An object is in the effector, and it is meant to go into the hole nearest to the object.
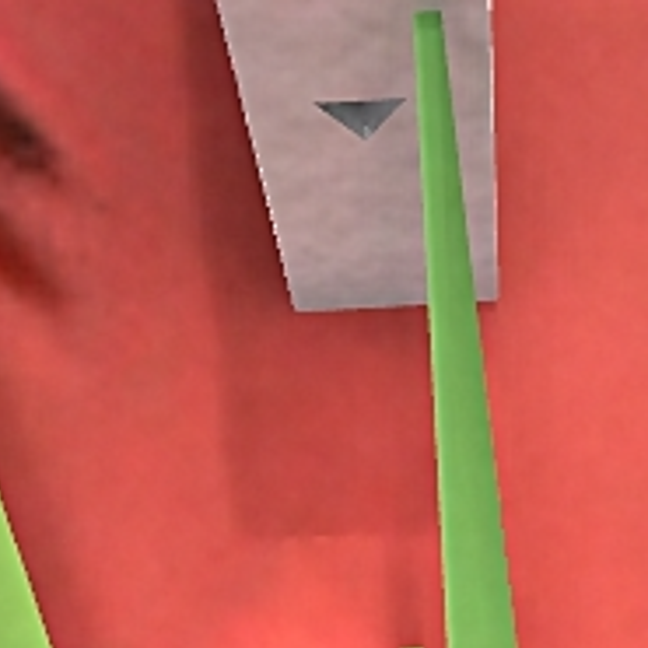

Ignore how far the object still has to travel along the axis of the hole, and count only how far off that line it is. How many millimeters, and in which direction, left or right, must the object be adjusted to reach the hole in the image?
5 mm, left
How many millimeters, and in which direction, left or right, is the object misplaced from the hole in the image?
5 mm, right
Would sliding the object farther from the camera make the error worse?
No
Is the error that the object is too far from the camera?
No
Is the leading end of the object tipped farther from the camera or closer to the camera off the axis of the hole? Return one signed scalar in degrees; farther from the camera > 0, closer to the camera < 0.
+5
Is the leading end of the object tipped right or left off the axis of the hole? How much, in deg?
0 degrees
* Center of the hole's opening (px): (362, 121)
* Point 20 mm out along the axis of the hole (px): (390, 419)
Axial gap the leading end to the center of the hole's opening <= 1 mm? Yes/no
Yes
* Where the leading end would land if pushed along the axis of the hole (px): (426, 7)
